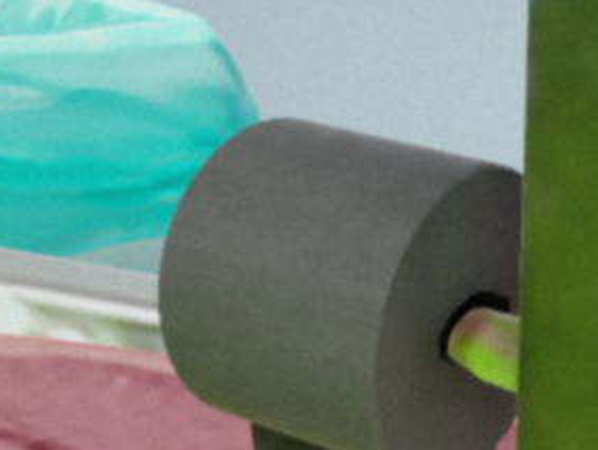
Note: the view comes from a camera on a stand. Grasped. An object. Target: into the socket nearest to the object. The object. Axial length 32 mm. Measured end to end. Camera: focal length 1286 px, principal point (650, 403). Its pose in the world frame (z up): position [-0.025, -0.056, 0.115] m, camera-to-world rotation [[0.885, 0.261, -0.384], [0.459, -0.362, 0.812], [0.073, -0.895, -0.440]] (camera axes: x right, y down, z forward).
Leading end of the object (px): (469, 333)
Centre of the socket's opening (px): (475, 326)
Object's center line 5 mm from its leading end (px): (507, 349)
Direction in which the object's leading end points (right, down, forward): [-0.87, -0.36, 0.34]
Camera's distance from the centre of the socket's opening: 14.4 cm
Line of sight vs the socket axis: 59 degrees
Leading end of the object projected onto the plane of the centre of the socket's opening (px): (460, 331)
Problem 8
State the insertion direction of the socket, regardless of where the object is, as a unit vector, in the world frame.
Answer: [-1.00, 0.00, 0.00]
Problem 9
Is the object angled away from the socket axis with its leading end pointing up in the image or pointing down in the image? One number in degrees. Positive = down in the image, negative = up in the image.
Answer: -6
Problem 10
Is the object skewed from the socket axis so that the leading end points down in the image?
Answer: No
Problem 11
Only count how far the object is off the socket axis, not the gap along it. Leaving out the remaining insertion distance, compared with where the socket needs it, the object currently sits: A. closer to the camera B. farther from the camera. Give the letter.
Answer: A
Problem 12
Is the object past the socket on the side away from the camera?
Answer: No
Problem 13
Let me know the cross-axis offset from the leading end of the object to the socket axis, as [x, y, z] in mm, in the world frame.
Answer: [0.0, 2.9, -0.4]
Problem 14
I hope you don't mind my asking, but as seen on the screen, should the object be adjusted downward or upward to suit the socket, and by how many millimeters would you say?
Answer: Upward, 0.9 mm
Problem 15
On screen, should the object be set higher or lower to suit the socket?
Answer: higher
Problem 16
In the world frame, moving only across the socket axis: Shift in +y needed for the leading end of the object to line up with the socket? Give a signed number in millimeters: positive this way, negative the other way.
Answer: 2.9
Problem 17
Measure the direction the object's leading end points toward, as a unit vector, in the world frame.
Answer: [-0.99, 0.01, 0.11]
